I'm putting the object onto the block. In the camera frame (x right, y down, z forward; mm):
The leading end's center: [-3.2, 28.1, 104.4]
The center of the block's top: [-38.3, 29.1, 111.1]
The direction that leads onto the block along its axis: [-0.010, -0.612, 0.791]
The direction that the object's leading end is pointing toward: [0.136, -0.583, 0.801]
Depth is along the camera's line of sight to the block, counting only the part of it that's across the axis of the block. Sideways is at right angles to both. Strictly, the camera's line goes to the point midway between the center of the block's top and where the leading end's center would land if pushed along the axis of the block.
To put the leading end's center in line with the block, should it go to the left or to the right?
Left
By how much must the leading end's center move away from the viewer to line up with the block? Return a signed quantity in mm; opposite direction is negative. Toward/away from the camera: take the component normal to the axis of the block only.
13
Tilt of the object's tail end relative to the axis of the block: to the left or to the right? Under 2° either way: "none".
Left
